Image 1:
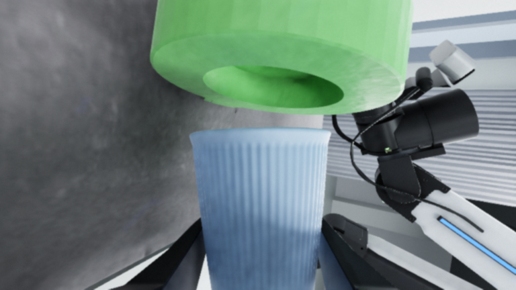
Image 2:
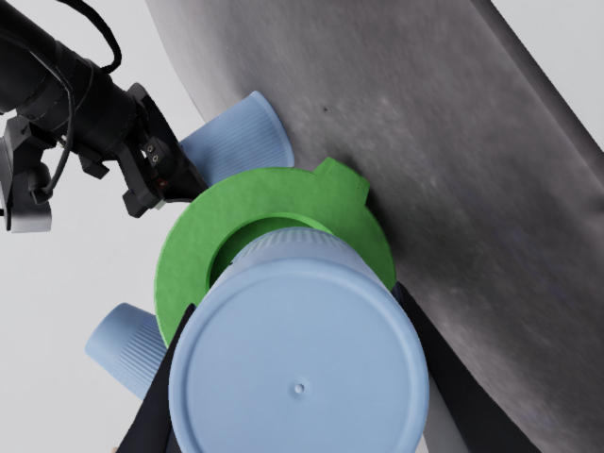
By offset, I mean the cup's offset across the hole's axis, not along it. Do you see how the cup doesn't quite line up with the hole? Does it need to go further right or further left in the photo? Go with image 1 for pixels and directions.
It needs to go further right.
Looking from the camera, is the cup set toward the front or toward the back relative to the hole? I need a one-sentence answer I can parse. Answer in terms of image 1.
It is set toward the front.
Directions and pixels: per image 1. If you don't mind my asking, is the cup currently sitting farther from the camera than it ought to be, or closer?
closer
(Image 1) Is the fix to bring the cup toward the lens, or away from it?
Away from the lens, 8.9 mm.
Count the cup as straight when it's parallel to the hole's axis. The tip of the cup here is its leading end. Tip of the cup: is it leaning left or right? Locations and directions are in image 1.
Left.
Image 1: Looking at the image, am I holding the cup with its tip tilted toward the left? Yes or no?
Yes
